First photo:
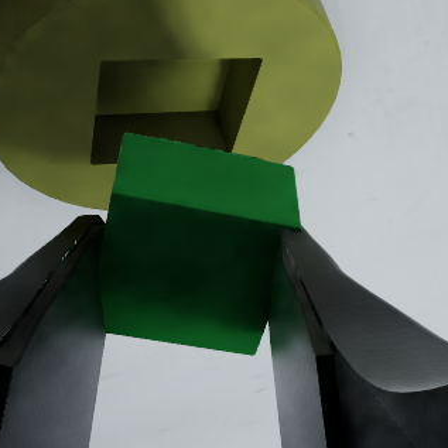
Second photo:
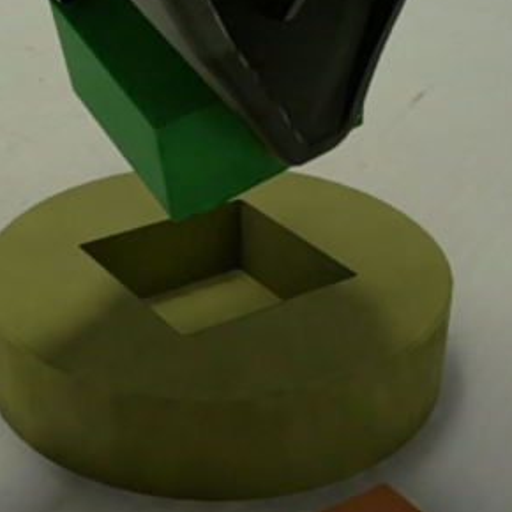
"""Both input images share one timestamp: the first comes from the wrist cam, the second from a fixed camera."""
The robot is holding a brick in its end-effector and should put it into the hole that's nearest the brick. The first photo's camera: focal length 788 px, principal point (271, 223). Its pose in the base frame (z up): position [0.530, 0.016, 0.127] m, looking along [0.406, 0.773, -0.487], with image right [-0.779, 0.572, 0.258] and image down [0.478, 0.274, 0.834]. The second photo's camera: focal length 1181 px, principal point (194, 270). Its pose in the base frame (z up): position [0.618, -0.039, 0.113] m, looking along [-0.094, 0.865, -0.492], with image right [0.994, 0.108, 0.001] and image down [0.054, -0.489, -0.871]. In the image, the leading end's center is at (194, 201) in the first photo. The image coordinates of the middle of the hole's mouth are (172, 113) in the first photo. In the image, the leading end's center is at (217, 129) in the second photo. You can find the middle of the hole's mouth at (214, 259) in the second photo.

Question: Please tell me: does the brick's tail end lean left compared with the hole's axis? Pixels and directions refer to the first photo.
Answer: Yes

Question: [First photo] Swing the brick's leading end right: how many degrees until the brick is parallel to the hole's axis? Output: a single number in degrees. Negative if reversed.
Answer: -10

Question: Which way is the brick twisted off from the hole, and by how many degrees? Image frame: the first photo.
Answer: Clockwise, 4°

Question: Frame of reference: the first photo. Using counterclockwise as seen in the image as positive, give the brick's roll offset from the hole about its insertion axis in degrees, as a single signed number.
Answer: -4

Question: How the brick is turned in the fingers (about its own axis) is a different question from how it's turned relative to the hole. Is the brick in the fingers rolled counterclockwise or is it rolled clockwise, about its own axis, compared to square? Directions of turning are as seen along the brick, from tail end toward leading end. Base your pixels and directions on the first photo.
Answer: Clockwise

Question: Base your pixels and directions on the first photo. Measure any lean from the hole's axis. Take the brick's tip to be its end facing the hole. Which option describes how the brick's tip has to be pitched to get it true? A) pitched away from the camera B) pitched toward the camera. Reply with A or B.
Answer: B

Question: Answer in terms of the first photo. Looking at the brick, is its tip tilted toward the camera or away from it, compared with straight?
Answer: away

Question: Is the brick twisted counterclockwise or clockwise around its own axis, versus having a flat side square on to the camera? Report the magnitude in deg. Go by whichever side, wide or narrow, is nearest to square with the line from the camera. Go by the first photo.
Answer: Clockwise, 9°
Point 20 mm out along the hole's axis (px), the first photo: (192, 190)
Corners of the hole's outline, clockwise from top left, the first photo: (100, 60), (263, 57), (230, 156), (89, 165)
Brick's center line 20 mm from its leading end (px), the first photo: (190, 267)
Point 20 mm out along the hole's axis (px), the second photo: (216, 145)
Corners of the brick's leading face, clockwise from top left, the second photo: (100, 115), (245, 43), (339, 144), (185, 225)
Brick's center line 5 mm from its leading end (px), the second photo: (214, 106)
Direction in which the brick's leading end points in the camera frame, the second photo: [0.11, 0.59, 0.80]
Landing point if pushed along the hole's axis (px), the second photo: (215, 260)
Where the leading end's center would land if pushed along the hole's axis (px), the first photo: (171, 114)

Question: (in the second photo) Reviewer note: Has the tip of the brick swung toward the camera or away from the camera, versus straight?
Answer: The tip has swung 25° away from the camera.

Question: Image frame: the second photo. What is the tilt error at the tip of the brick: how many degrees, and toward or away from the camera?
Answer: 25° away from the camera
